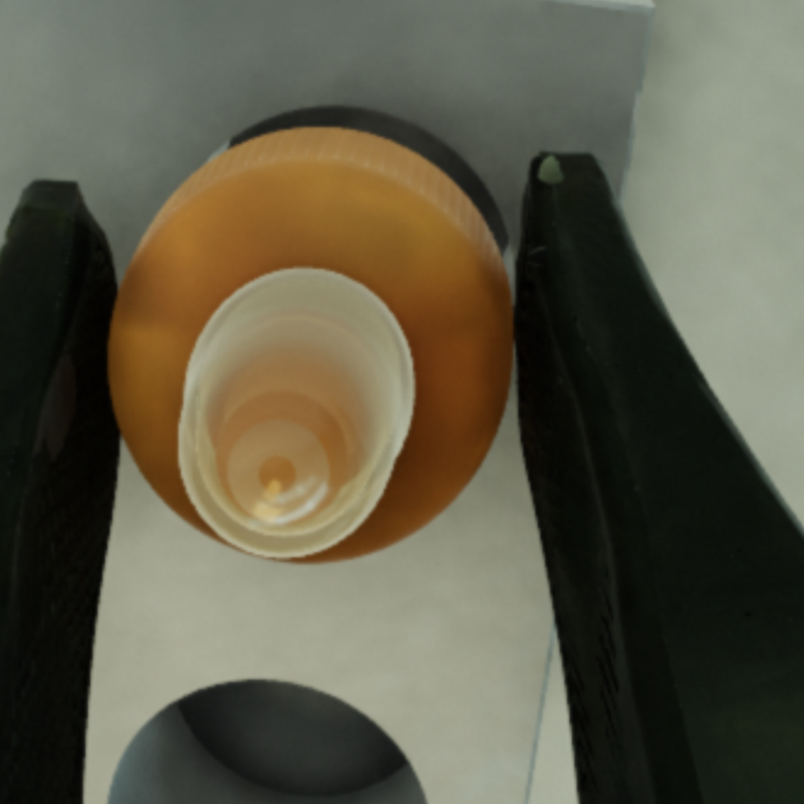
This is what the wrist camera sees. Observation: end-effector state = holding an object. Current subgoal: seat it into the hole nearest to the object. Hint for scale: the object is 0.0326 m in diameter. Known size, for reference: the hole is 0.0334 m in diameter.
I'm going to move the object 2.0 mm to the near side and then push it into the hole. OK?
No. That move goes the wrong way. Swing the object's back end 13° to the far side, pivoting on its leading end. Shift the object 2.0 mm to the far side. Then guide it straight in.
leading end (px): (319, 319)
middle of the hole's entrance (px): (338, 277)
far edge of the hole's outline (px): (282, 431)
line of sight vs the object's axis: 8°
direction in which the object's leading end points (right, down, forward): [0.02, 0.04, 1.00]
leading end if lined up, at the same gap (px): (315, 340)
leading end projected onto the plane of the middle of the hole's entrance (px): (342, 257)
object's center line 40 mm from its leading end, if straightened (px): (236, 543)
